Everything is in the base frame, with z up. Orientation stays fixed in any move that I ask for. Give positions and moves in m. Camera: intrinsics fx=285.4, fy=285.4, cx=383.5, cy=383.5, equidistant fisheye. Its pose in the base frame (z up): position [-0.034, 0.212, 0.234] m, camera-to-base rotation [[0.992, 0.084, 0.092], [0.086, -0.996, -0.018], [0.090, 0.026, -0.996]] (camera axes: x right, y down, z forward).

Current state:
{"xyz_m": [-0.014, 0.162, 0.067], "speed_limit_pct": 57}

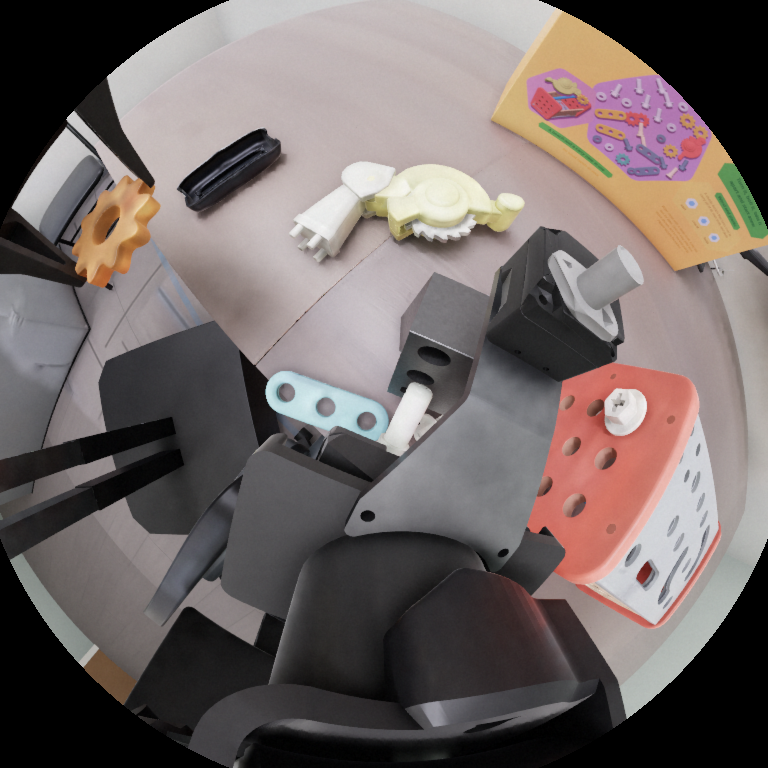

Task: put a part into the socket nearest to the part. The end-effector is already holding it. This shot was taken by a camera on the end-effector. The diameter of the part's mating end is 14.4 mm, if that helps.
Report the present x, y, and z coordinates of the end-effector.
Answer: [-0.014, 0.162, 0.067]

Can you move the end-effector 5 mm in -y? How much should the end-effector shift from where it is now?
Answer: [0.000, -0.005, 0.000]
